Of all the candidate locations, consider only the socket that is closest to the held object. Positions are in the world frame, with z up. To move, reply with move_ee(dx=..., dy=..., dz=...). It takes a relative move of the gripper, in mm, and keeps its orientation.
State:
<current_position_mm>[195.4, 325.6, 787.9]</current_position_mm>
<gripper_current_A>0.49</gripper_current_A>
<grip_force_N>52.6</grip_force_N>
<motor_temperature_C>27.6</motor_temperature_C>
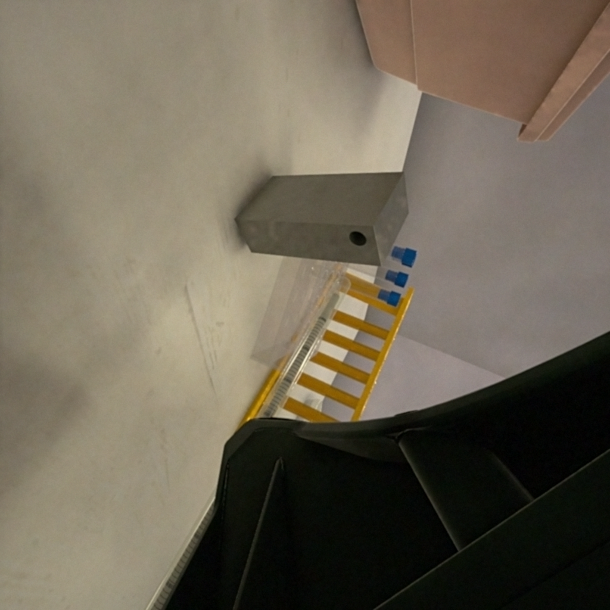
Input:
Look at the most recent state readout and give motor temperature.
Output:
27.6 C
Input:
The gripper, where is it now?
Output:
[195.4, 325.6, 787.9]
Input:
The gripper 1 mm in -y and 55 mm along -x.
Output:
move_ee(dx=-55.0, dy=-1.0, dz=0.0)
